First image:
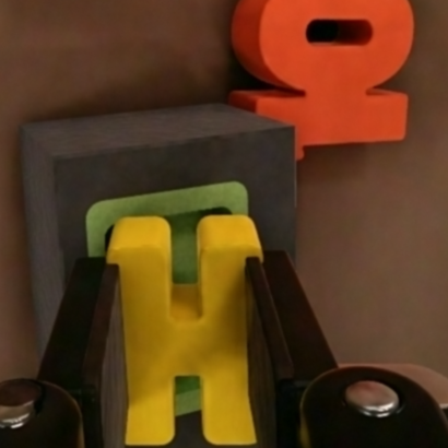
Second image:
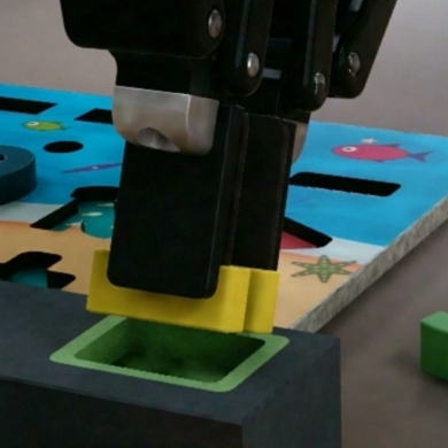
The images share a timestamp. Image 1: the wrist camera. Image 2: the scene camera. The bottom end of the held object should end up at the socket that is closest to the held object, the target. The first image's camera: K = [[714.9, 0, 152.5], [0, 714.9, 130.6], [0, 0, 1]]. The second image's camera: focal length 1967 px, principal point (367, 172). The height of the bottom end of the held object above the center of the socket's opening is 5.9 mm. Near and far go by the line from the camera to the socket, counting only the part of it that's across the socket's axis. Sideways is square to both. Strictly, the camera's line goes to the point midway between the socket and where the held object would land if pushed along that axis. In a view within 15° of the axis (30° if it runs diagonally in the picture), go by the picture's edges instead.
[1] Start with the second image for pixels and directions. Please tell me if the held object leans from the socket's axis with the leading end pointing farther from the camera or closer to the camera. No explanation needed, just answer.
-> Closer
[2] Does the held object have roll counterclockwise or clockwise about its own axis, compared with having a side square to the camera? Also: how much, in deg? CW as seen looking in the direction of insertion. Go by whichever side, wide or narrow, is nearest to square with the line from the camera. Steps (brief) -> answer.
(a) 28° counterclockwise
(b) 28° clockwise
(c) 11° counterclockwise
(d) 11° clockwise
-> Across its leading end, its midline runs from (110, 312) to (251, 333)
Square to the camera, that would run from (99, 312) to (259, 333)
So it's rolled about 28° clockwise
Answer: b
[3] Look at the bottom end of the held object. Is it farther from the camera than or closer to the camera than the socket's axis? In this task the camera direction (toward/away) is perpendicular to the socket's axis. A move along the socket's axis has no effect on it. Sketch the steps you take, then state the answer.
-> The second image: leading end at (179, 322), socket at (170, 348)
The first image: leading end at (185, 309), socket at (174, 306)
Let g be the gap along the axis, d the offset away from the second image's camera, and s the offset to the right in the second image
s ≈ 2.0 mm
In the second image it looks 5.1 mm out along the axis: 0.92 g + 0.4 d = 5.1
In the first image it looks 1.1 mm across the axis (right is positive): -0.99 d + 0.12 s = 1.1
Solving: g = 5.9 mm, d = -0.9 mm
Answer: Closer
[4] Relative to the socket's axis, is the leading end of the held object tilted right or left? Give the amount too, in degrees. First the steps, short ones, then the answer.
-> Leading end at (179, 322)
10 mm back along its center line: (186, 272)
If it were straight, that would be at (177, 276)
The difference has a component of 9.0 px right
At about 5.07 px/mm, that's 9.0 / 5.07 = 1.8 mm
Its tail end leans asin(1.8 / 10) = 10° that way, so its leading end points left
Answer: 10° left
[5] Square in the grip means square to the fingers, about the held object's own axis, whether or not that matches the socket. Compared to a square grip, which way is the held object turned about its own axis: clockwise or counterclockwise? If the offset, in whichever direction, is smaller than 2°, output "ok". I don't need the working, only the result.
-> ok
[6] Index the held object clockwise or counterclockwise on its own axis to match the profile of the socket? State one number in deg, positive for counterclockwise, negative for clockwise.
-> 1
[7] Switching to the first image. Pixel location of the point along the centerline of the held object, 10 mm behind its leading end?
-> (186, 339)
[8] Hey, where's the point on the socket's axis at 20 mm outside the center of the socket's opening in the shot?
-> (226, 361)
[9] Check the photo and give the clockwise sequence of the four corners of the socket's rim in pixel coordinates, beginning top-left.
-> (103, 225), (232, 204), (237, 379), (115, 410)
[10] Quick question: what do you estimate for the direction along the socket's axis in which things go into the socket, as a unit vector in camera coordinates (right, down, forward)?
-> [-0.35, -0.17, 0.92]
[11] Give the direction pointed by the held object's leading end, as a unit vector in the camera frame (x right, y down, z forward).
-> [0.03, -0.21, 0.98]
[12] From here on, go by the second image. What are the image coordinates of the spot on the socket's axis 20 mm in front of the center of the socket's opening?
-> (166, 255)
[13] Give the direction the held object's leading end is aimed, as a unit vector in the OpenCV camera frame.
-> [-0.13, 0.99, -0.04]
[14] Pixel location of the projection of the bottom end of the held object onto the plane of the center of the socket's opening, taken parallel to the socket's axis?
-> (180, 350)
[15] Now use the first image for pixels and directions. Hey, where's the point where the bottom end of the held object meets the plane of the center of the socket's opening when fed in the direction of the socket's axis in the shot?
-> (172, 295)
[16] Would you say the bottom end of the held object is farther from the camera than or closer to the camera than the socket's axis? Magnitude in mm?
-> 1.9 mm closer
